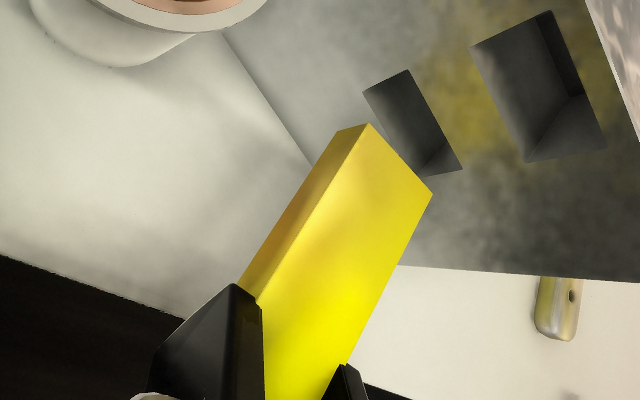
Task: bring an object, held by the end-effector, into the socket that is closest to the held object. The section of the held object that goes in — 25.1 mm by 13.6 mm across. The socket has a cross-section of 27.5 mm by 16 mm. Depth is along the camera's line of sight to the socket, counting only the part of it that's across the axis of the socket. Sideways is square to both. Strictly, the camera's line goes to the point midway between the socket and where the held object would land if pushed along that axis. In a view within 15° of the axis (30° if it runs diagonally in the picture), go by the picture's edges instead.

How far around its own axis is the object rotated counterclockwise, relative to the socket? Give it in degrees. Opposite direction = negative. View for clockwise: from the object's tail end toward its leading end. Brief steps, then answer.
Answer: Across its leading end, its midline runs from (352, 123) to (416, 193)
Matched to the socket, that would run from (351, 123) to (416, 193)
So it's rolled about 1° clockwise
=> -1
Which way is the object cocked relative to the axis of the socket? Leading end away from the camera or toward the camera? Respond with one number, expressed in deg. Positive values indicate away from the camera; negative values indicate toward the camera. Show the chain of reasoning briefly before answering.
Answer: If it were straight, the object would be seen about 52° from end-on
It's seen about 60° from end-on
Its tail end leans 60 - 52 = 8° away from the camera, so its leading end points toward the camera
=> -8
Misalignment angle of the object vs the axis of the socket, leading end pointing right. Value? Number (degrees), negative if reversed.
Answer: -11
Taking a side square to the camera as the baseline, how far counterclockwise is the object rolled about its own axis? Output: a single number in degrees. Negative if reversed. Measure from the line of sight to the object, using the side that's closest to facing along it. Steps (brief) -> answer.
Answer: Across its leading end, its midline runs from (352, 123) to (416, 193)
Square to the camera, that would run from (340, 133) to (432, 187)
So it's rolled about 32° clockwise
=> -32
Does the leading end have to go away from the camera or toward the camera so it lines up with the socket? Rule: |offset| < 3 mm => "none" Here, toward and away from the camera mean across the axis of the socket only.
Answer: toward
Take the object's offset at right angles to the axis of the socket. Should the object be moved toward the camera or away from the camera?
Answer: toward the camera
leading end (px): (385, 160)
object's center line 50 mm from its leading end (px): (271, 353)
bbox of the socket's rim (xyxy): [359, 69, 464, 178]
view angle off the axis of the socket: 47°
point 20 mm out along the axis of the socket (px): (363, 180)
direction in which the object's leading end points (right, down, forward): [0.50, -0.79, 0.36]
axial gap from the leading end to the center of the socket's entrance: 8.6 mm
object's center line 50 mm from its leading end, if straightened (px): (235, 320)
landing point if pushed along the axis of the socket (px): (405, 139)
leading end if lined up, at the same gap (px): (391, 150)
